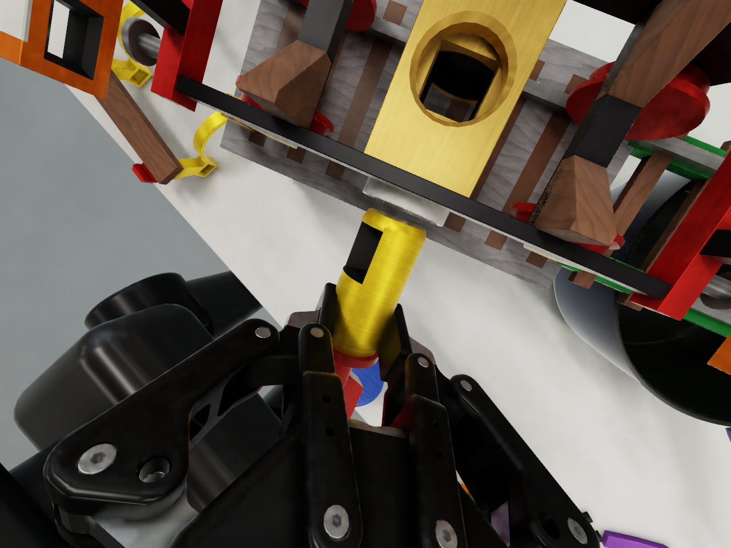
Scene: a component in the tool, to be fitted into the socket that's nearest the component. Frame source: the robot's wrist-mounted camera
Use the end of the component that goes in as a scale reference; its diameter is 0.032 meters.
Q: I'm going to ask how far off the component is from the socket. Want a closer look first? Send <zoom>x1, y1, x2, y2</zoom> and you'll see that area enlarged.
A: <zoom>250, 140, 510, 400</zoom>
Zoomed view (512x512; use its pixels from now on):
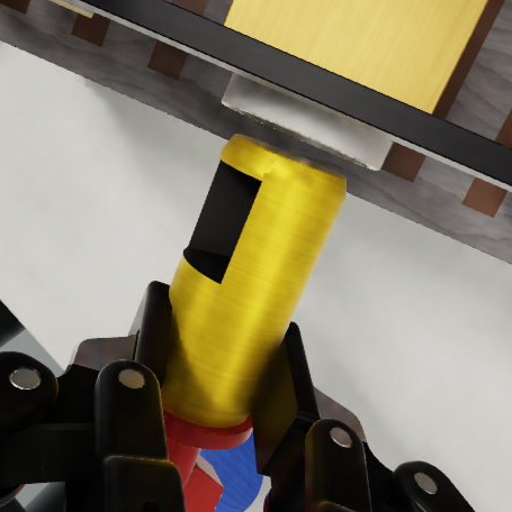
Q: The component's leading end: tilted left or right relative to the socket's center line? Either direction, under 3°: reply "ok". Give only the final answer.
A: ok
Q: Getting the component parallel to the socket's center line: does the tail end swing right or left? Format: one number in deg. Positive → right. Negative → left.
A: -2
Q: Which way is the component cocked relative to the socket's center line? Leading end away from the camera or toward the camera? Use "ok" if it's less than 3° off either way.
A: ok
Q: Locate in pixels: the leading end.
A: [291, 155]
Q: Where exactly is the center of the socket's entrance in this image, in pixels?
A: [299, 135]
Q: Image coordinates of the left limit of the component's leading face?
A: [233, 132]
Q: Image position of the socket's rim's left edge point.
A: [232, 106]
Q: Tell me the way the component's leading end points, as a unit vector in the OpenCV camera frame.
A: [0.36, -0.89, -0.27]
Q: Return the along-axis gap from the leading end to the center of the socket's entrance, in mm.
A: 5.0 mm
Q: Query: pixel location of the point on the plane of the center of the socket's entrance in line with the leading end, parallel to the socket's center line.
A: [299, 135]
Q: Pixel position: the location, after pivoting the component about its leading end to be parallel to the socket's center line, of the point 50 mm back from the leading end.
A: [210, 335]
